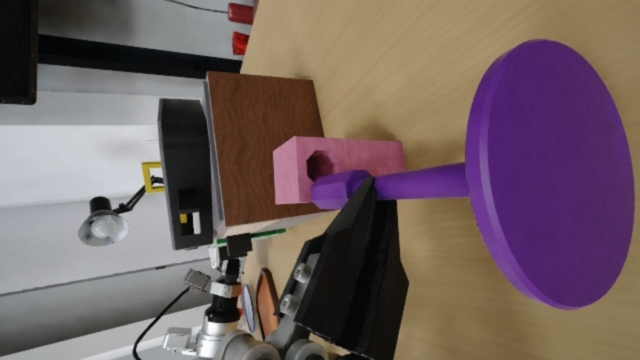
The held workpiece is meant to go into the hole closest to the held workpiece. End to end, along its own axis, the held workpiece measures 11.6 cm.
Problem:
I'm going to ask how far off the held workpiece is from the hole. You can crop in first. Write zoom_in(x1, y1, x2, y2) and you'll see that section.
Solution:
zoom_in(250, 80, 410, 240)
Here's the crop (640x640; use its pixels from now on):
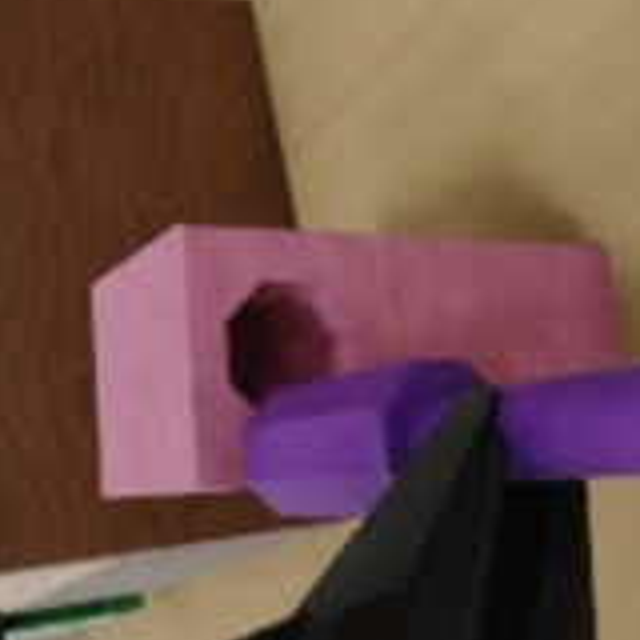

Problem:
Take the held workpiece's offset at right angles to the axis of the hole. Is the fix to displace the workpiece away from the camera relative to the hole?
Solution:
Yes

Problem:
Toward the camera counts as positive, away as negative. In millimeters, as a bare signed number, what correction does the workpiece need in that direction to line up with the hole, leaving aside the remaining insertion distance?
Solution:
-4.5

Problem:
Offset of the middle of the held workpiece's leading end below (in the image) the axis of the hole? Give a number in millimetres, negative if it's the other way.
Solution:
+14.4

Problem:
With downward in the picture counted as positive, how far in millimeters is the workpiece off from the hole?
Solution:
+14.4 mm

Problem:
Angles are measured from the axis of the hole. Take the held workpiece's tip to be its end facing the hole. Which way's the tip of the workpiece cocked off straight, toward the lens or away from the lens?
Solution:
Away

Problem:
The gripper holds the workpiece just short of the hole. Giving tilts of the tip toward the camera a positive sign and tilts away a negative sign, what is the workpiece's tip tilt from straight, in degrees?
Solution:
-2°

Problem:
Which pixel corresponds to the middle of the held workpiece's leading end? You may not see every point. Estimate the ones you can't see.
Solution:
x=297, y=451

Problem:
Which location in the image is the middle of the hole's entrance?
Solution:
x=293, y=352

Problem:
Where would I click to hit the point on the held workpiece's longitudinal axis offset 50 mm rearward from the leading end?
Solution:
x=501, y=432

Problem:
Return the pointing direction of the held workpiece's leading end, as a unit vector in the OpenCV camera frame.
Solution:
[-0.41, 0.08, 0.91]

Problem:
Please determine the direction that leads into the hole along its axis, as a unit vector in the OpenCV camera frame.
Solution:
[-0.43, 0.11, 0.89]

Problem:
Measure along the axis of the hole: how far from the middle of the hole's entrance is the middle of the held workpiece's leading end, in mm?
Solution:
2.7 mm

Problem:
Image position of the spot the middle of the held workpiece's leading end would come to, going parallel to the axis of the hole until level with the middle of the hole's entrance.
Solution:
x=289, y=452

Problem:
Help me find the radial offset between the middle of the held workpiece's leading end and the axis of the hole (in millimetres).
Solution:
15.1 mm
